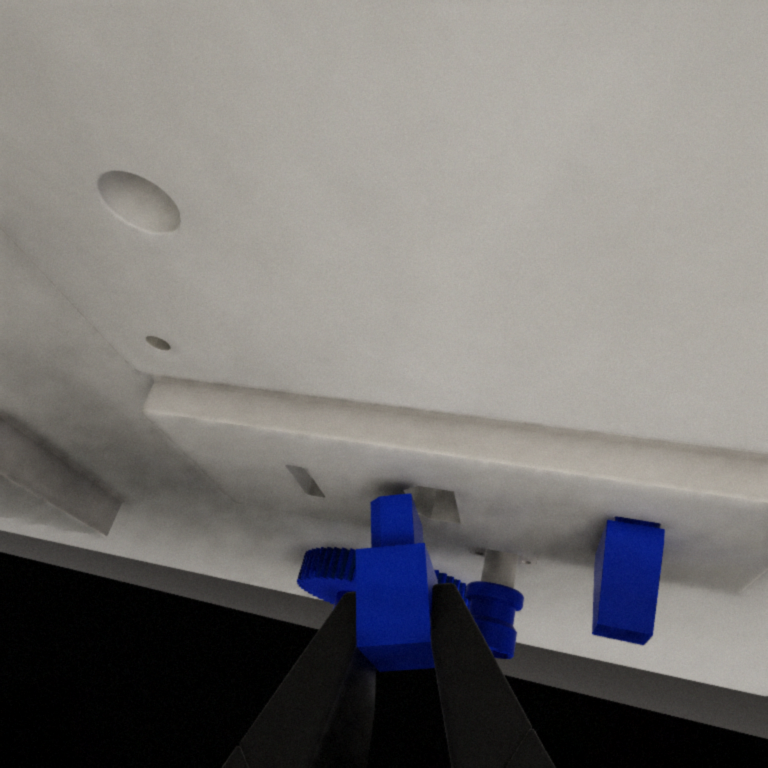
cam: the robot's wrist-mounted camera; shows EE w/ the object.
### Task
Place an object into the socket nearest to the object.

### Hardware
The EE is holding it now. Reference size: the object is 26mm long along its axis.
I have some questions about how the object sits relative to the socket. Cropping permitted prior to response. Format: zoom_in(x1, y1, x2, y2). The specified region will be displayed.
zoom_in(260, 350, 560, 650)
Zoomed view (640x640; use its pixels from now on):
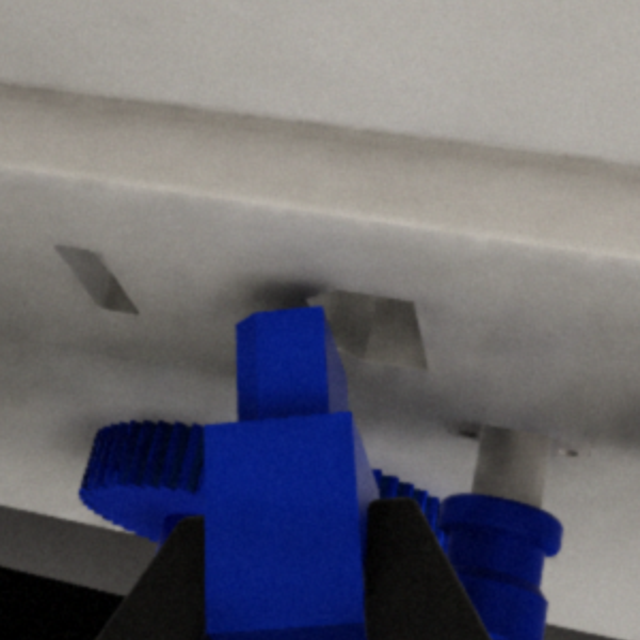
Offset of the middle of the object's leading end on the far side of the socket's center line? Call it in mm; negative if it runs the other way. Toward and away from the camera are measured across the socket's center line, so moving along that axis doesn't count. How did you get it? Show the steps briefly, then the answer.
Leading end at (291, 347), socket at (367, 330)
Gap along the axis ≈ 4.6 mm
Pushed straight in, it lands at (303, 299)
Its miss has a component of 15.6 px toward the camera
Scale that way ≈ 3.54 px/mm
Offset = 15.6 / 3.54 = 4.4 mm
So: -4.4
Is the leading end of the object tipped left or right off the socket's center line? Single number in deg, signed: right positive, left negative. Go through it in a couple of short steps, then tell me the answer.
Leading end at (291, 347)
20 mm back along its center line: (302, 576)
If it were straight, that would be at (238, 574)
The difference has a component of 62.8 px right
At about 12.14 px/mm, that's 62.8 / 12.14 = 5.2 mm
Its tail end leans asin(5.2 / 20) = 15° that way, so its leading end points left
So: -15
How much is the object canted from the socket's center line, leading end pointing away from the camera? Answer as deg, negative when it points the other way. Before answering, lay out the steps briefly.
If it were straight, the object would be seen about 73° from end-on
It's seen about 67° from end-on
Its tail end leans 73 - 67 = 6° toward the camera, so its leading end points away from the camera
So: 6
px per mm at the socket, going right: 10.7
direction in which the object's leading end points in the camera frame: [-0.03, -0.83, 0.56]
